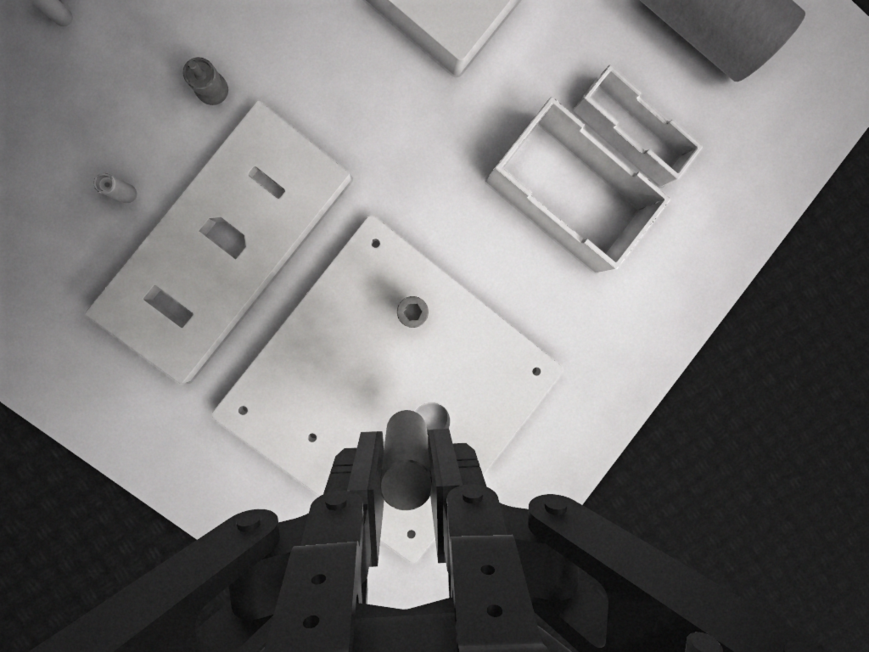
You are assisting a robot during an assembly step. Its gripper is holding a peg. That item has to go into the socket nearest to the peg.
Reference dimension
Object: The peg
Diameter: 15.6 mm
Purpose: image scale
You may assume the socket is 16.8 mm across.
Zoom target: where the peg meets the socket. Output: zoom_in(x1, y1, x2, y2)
zoom_in(330, 340, 480, 490)
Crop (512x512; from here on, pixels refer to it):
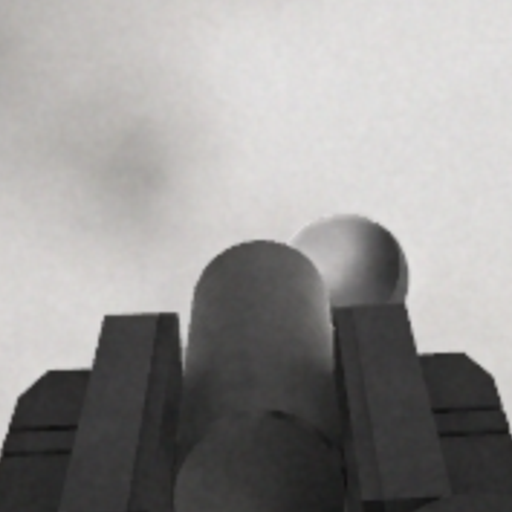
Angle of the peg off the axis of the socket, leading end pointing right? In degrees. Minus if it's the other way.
2
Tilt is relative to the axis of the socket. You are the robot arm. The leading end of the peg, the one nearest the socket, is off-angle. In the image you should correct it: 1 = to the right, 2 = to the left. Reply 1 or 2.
2
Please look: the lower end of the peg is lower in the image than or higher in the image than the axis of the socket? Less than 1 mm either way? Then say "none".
Higher
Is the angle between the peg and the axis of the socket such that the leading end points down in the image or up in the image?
Up
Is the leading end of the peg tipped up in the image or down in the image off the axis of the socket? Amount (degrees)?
6° up
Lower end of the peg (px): x=260, y=304
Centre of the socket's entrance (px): x=342, y=279
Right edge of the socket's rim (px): x=408, y=278
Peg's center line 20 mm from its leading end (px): x=260, y=370
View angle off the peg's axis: 19°
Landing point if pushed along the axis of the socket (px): x=255, y=264
